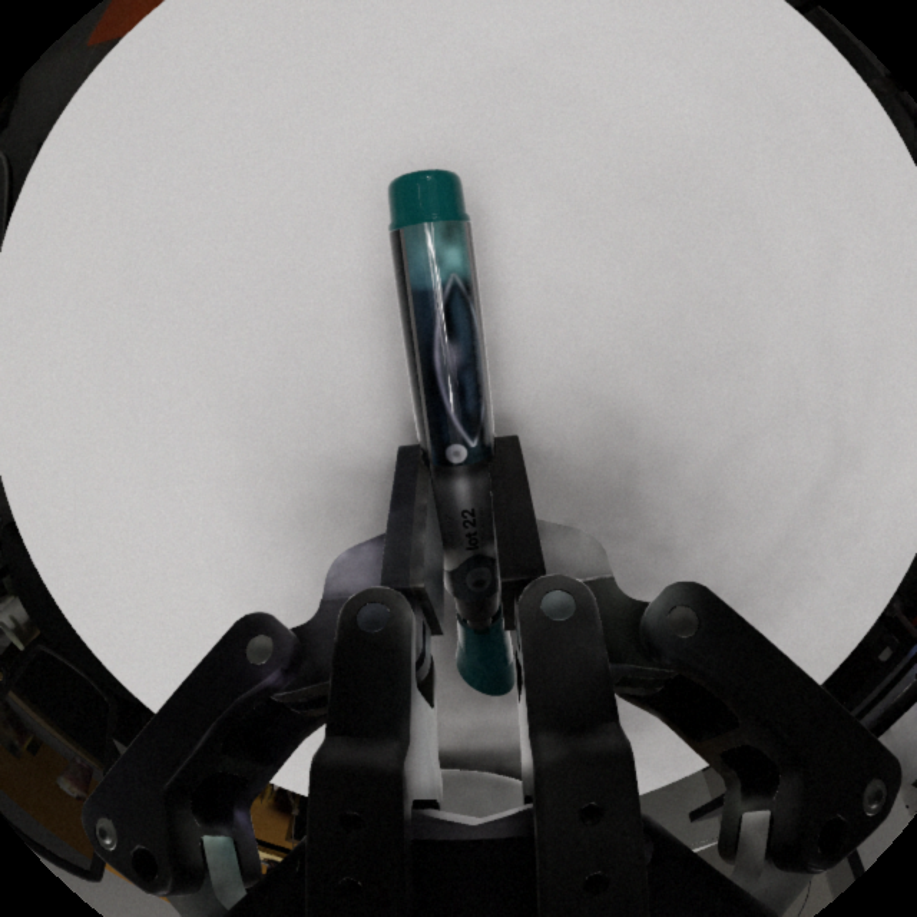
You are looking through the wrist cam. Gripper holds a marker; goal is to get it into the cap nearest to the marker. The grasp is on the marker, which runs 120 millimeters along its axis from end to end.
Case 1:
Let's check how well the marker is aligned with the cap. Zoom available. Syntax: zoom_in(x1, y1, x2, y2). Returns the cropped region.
zoom_in(400, 530, 600, 730)
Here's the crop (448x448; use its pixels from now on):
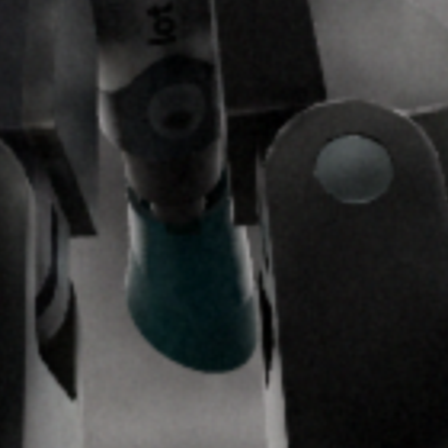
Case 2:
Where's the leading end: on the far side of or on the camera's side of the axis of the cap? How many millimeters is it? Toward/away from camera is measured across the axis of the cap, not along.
9.7 mm to the camera's side
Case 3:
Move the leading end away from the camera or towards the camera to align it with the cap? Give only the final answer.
away
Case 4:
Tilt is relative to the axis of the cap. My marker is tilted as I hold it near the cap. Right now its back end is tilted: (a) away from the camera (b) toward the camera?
b
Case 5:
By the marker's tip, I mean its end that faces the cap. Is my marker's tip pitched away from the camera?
Yes.
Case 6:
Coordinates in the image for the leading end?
(187, 228)
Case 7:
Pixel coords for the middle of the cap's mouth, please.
(181, 184)
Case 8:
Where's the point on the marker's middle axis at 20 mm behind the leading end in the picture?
(175, 132)
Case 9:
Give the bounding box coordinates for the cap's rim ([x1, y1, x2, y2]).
[135, 152, 227, 218]
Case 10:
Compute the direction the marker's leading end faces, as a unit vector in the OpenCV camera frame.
[0.11, 0.88, 0.46]
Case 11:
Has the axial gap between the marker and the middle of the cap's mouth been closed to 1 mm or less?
yes
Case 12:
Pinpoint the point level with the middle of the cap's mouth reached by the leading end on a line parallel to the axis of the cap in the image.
(187, 232)
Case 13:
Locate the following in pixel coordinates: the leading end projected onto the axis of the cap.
(180, 180)
